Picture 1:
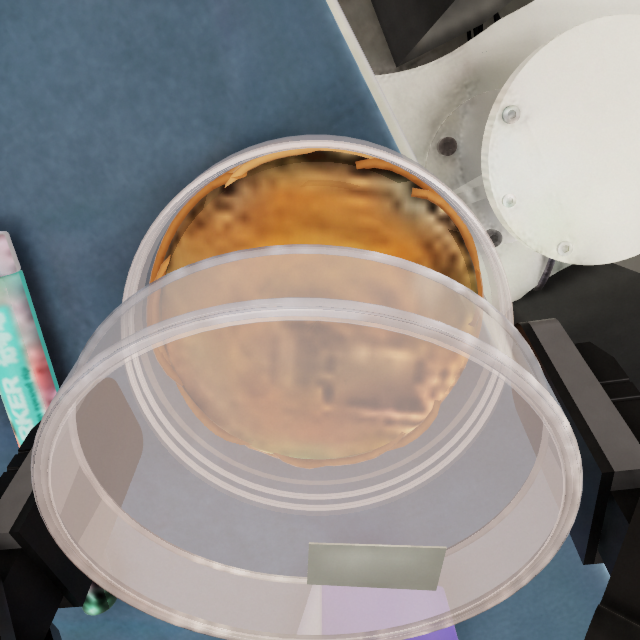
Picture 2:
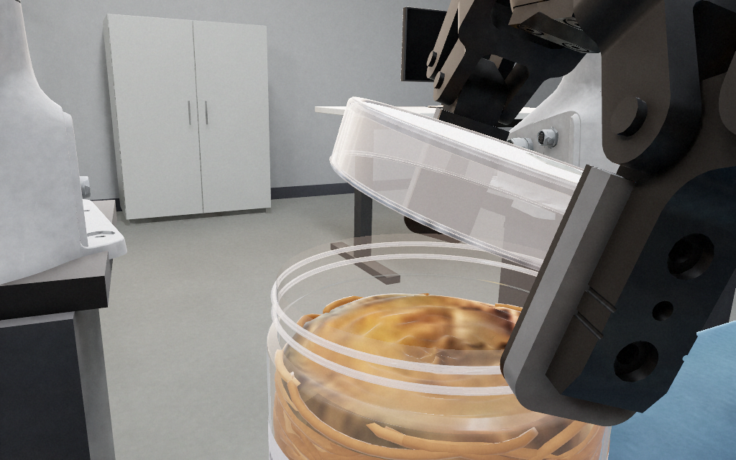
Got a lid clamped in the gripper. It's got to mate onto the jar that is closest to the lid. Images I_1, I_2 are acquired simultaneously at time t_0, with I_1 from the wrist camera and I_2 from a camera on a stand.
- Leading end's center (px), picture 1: (309, 453)
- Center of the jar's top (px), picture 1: (317, 347)
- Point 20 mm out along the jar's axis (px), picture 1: (316, 390)
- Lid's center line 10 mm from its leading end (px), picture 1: (307, 502)
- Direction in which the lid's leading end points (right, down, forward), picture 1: [0.01, -0.57, 0.82]
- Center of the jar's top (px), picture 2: (439, 286)
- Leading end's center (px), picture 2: (502, 215)
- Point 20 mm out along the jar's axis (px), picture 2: (444, 204)
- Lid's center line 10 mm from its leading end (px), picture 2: (518, 174)
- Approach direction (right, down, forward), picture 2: [-0.02, 0.97, 0.25]
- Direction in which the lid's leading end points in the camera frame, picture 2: [-0.31, 0.92, 0.26]
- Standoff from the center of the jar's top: 18.2 mm
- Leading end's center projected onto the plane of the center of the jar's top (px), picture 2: (496, 290)
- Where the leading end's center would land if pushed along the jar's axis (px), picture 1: (311, 406)
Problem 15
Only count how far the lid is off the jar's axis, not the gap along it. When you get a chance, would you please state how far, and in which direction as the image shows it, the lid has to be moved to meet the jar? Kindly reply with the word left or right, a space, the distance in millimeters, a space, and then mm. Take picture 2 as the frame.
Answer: left 13.3 mm
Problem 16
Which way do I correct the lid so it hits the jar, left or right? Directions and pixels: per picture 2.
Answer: left
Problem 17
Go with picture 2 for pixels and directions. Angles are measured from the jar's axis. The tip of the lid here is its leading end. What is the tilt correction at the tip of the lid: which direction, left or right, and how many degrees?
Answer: Right, 17°
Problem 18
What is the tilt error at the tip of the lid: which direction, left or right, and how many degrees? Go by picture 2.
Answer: Left, 17°
